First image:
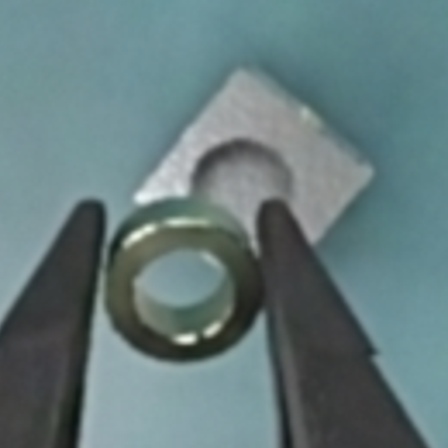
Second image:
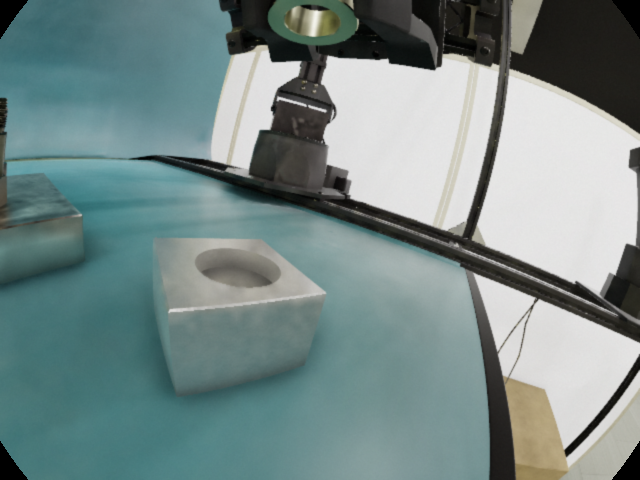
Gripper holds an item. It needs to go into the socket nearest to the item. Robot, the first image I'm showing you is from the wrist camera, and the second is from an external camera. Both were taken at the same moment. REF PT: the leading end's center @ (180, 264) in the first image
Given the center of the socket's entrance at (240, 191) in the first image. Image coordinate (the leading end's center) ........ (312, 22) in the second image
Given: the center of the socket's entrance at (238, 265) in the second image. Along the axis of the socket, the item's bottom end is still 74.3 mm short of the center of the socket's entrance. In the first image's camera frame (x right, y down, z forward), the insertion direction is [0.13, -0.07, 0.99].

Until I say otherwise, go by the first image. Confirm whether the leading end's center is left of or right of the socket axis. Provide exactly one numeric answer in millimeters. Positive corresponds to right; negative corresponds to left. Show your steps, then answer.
Leading end at (180, 264), socket at (240, 191)
Gap along the axis ≈ 74.3 mm
Pushed straight in, it lands at (216, 175)
Its miss has a component of 24.5 px left
Scale that way ≈ 3.9 px/mm
Offset = 24.5 / 3.9 = 6.3 mm
Final answer: -6.3

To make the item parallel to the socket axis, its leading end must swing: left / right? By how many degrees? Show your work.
Leading end at (180, 264)
10 mm back along its center line: (183, 290)
If it were straight, that would be at (172, 284)
The difference has a component of 10.6 px right
At about 6.38 px/mm, that's 10.6 / 6.38 = 1.7 mm
Its back end leans asin(1.7 / 10) = 10° that way, so its leading end points left
Final answer: right, 10°

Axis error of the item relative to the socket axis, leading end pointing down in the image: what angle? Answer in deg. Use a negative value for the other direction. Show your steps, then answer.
Leading end at (180, 264)
10 mm back along its center line: (183, 290)
If it were straight, that would be at (172, 284)
The difference has a component of 6.0 px down in the image
At about 5.99 px/mm, that's 6.0 / 5.99 = 1.0 mm
Its back end leans asin(1.0 / 10) = 6° that way, so its leading end points up in the image
Final answer: -6

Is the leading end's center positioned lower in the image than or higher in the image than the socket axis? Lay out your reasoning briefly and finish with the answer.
Leading end at (180, 264), socket at (240, 191)
Gap along the axis ≈ 74.3 mm
Pushed straight in, it lands at (216, 175)
Its miss has a component of 14.7 px up in the image
Scale that way ≈ 3.81 px/mm
Offset = 14.7 / 3.81 = 3.9 mm
Final answer: higher

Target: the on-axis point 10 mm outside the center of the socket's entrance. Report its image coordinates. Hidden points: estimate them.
(238, 200)

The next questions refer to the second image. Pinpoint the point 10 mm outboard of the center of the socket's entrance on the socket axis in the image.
(242, 234)

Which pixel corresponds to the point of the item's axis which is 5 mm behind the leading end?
(314, 10)

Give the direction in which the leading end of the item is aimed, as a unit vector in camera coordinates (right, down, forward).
[-0.10, 0.98, 0.14]

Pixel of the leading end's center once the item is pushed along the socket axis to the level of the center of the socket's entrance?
(250, 276)

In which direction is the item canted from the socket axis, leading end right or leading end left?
right

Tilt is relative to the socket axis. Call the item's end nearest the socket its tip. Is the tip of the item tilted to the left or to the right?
The tip is tilted to the right.

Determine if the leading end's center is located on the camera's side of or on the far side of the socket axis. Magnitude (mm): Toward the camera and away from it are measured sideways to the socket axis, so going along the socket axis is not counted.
camera's side, 6.2 mm

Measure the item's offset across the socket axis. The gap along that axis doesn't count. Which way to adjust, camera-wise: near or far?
Far.
